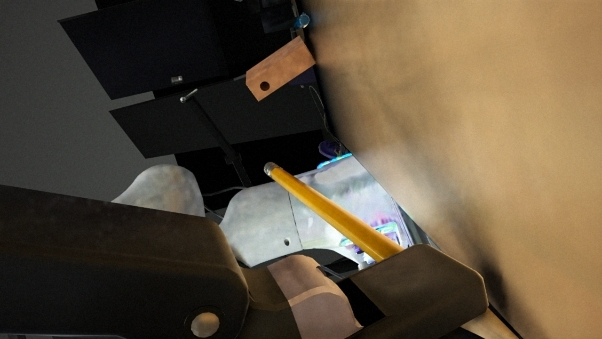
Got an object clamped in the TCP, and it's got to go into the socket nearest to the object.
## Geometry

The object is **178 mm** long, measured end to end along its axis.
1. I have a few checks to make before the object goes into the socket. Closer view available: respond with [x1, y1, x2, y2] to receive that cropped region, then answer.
[170, 30, 350, 210]
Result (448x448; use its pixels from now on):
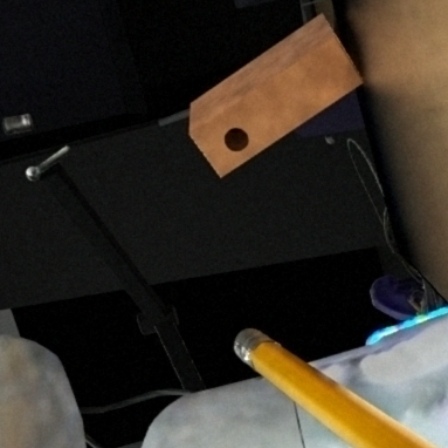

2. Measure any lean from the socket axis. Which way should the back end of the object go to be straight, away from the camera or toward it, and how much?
Away from the camera, 15 degrees.

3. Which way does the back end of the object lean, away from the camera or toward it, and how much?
Toward the camera, 15 degrees.

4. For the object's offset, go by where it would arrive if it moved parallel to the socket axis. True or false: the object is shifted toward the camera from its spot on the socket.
True

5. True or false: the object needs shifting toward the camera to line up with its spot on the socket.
False

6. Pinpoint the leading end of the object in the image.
(250, 344)

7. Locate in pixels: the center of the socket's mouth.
(236, 139)

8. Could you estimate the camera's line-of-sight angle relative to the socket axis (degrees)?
16 degrees

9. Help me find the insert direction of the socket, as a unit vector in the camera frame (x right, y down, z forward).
[-0.11, -0.46, 0.88]

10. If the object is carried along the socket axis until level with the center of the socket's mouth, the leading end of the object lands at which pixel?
(232, 129)

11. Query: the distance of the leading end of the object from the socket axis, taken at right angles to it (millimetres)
4.4 mm
